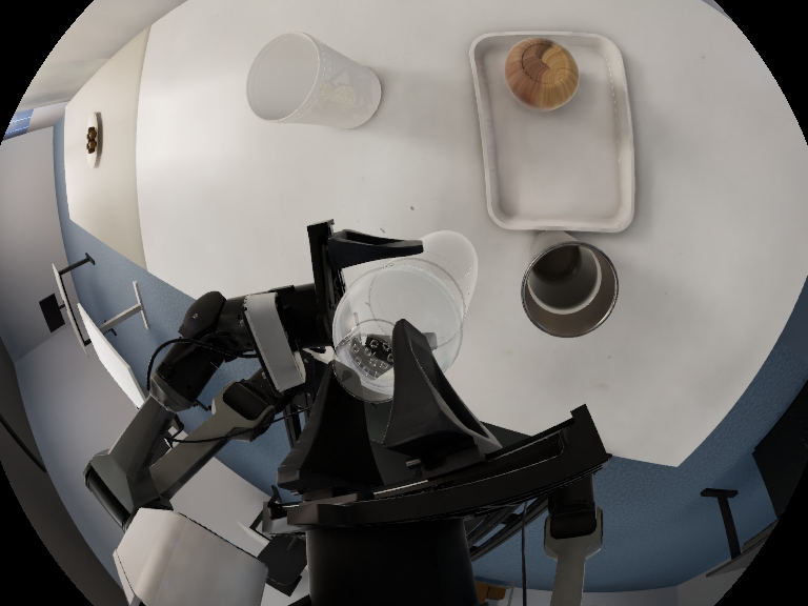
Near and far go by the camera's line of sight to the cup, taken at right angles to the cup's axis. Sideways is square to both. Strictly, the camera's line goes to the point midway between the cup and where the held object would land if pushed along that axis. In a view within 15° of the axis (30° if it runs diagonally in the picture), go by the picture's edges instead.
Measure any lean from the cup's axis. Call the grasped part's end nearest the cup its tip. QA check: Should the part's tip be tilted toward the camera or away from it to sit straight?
The tip should be tilted 11° toward the camera.

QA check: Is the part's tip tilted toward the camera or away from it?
The tip is tilted 11° away from the camera.

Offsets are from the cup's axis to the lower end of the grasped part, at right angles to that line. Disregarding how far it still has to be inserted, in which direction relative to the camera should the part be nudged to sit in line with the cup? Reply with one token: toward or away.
away

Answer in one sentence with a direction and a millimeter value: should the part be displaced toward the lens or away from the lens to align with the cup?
It should be displaced 8 mm away from the lens.
